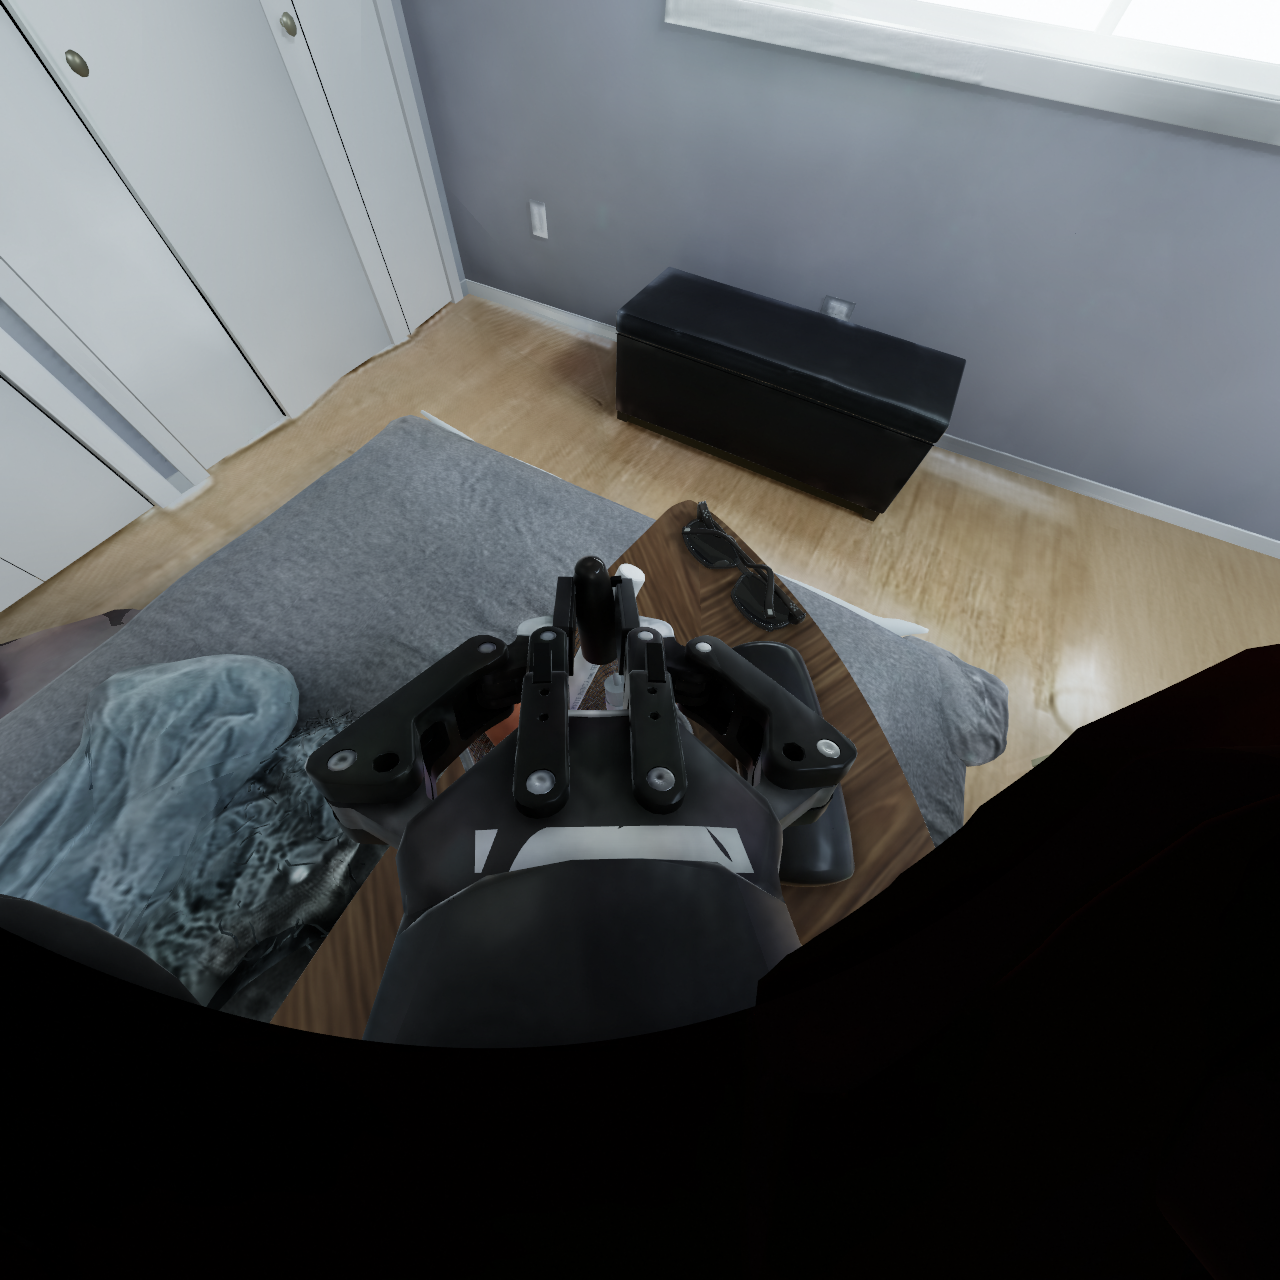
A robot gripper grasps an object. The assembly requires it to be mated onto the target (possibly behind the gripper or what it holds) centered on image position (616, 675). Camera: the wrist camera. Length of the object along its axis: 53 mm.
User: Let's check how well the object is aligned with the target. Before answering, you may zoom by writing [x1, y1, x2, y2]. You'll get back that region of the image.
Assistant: [580, 600, 680, 700]
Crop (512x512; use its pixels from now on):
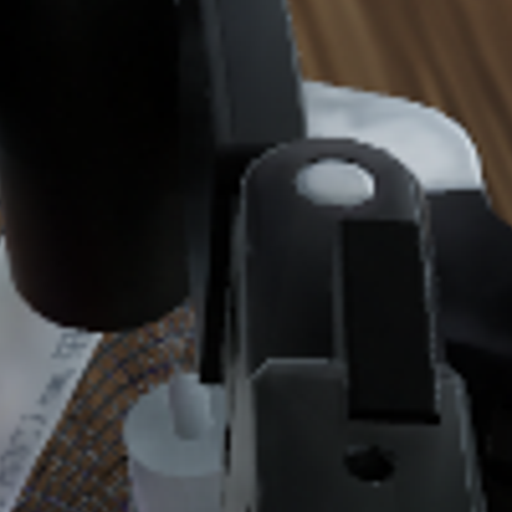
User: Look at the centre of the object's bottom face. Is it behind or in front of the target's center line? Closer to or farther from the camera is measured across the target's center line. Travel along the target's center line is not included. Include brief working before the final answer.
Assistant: Lower end at [109, 255], target at [186, 384]
Gap along the axis ≈ 26.3 mm
Pushed straight on, it lands at [125, 378]
Its miss has a component of 12.0 px away from the viewer
Scale that way ≈ 8.87 px/mm
Offset = 12.0 / 8.87 = 1.4 mm
Answer: behind
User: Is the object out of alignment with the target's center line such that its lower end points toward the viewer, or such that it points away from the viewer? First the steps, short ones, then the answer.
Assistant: If it were straight, the object would be seen about 29° from end-on
It's seen about 40° from end-on
Its rear end leans 40 - 29 = 11° away from the viewer, so its lower end points toward the viewer
Answer: toward
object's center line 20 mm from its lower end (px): [89, 105]
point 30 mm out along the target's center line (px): [175, 241]
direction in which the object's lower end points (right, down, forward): [0.02, 0.66, 0.75]
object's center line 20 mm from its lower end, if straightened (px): [94, 141]
